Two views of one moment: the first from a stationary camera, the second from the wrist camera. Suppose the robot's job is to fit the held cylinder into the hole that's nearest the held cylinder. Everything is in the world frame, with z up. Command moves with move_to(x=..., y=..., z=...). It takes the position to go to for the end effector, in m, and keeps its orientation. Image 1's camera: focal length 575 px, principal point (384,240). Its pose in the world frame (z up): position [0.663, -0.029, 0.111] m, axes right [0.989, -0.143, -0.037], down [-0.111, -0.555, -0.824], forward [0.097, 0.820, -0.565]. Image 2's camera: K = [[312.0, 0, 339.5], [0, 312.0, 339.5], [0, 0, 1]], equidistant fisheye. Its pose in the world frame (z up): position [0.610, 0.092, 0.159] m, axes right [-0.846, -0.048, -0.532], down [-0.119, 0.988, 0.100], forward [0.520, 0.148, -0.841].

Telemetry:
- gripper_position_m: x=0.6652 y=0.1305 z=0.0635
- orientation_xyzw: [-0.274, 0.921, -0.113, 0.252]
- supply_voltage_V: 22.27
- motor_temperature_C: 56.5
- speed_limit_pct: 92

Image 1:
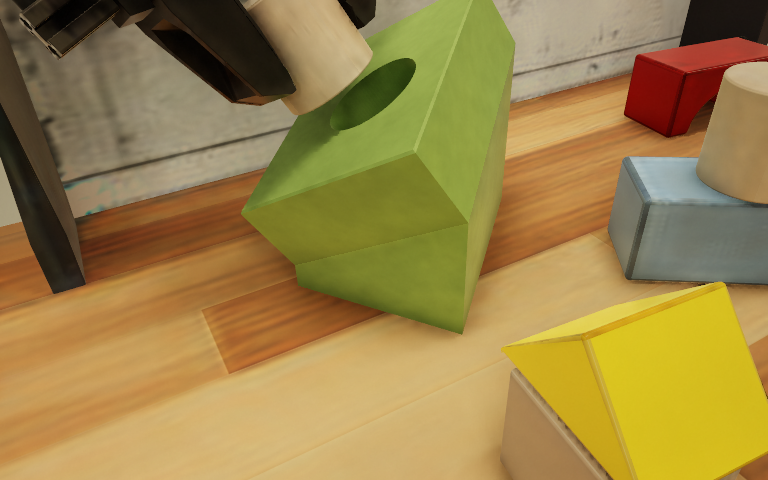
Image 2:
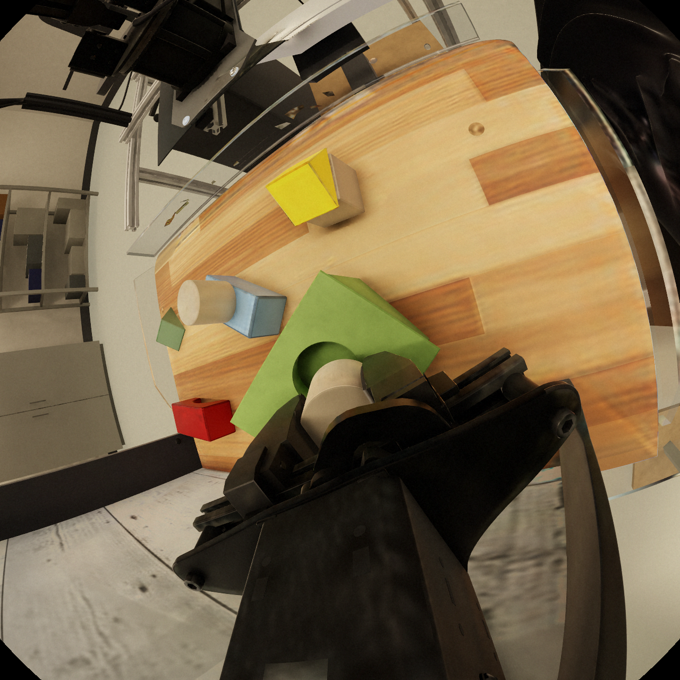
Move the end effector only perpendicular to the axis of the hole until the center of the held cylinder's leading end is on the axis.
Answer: move_to(x=0.6715, y=0.1261, z=0.0676)

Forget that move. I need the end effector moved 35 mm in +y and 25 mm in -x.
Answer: move_to(x=0.6402, y=0.1655, z=0.0635)

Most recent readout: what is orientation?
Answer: [-0.274, 0.921, -0.113, 0.252]
